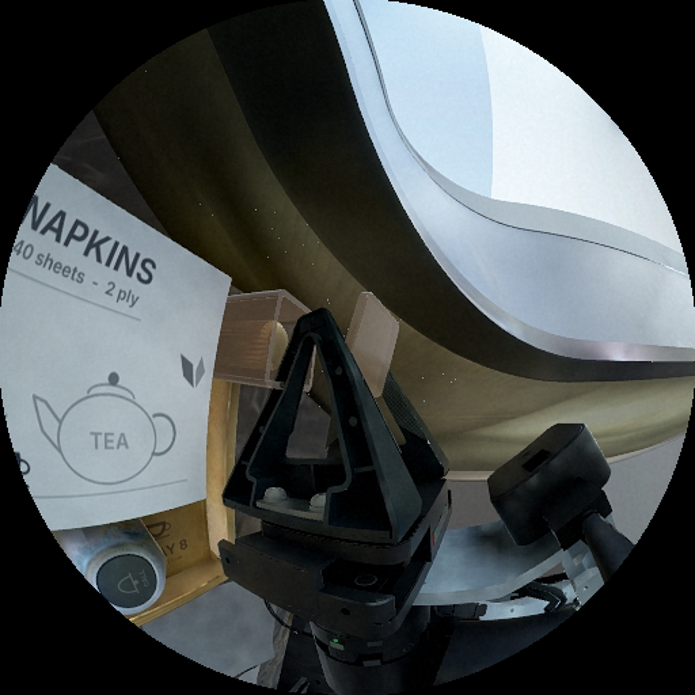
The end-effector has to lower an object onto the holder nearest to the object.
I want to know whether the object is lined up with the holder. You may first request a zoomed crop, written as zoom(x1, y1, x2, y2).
zoom(260, 200, 480, 420)
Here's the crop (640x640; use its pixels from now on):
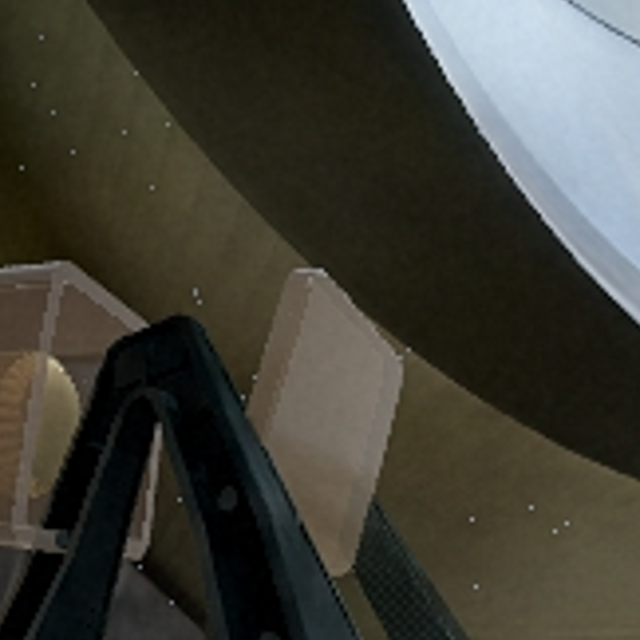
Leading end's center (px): [314, 436]
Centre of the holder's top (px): [105, 425]
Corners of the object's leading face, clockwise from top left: [291, 256], [387, 362], [331, 574], [206, 543]
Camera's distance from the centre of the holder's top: 10.6 cm
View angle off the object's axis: 62.9°
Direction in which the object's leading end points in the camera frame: [-0.83, -0.16, 0.53]
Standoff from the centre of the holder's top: 29 mm
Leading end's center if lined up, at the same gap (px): [297, 431]
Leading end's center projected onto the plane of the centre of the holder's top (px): [138, 430]

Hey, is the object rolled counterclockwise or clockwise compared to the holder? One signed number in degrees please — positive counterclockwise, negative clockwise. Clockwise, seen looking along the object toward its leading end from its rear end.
-2.5

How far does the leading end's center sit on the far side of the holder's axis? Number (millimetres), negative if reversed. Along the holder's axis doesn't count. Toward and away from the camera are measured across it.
+11

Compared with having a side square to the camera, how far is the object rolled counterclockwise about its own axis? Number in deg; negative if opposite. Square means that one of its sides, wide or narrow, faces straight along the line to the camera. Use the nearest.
-10.7

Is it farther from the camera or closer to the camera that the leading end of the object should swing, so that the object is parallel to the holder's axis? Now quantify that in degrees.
14.7° closer
